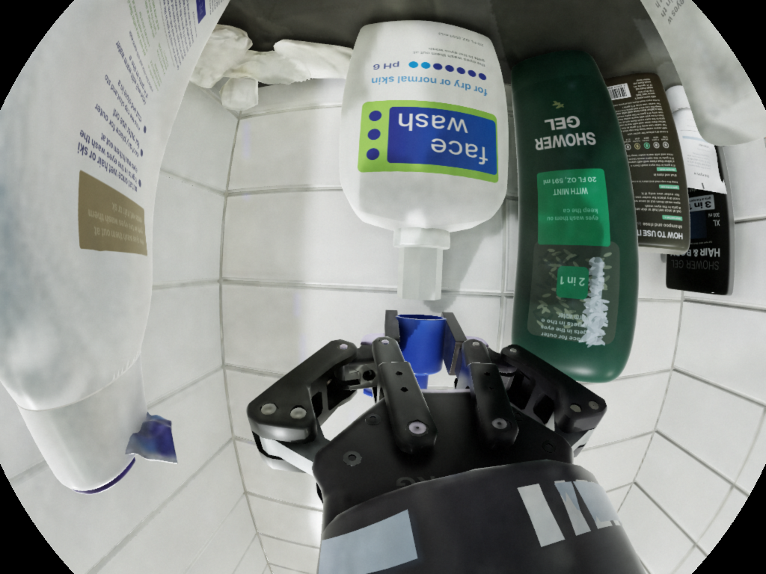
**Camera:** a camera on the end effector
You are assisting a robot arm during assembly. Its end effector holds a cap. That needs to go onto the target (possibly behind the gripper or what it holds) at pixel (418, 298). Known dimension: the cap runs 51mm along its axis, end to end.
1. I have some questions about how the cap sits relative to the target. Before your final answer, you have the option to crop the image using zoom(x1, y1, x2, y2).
zoom(360, 270, 500, 410)
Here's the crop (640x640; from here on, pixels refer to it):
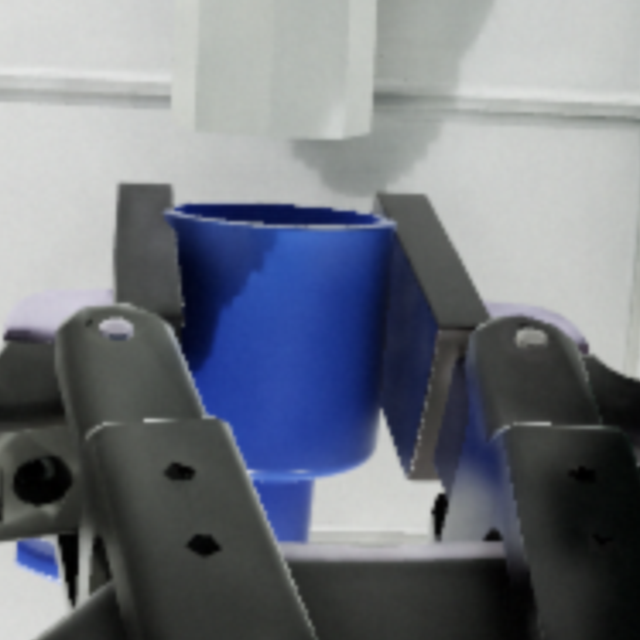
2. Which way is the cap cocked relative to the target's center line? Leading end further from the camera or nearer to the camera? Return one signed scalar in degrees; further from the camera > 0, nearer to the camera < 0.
3
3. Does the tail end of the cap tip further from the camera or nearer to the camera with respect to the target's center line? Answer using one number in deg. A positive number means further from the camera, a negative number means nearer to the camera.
-3
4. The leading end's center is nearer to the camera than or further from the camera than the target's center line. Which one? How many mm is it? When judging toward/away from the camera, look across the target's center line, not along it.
Can't tell exactly from this view: probably between 5.0 mm nearer and 16.0 mm further. A closer look or another angle would help.
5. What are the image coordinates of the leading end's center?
[278, 213]
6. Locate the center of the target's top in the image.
[270, 128]
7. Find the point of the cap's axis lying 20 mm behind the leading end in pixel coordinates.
[268, 367]
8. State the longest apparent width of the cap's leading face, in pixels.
236
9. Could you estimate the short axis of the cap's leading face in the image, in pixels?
24
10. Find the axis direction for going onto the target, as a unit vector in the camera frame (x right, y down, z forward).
[0.04, -1.00, -0.06]
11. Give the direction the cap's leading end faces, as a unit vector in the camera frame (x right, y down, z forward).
[0.05, -1.00, 0.00]
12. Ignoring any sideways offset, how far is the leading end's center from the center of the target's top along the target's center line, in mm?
10.8 mm
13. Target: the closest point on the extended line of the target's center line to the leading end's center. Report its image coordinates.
[265, 213]
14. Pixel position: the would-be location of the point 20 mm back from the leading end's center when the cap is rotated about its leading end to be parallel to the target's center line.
[269, 365]
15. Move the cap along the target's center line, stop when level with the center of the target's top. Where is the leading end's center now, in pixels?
[283, 129]
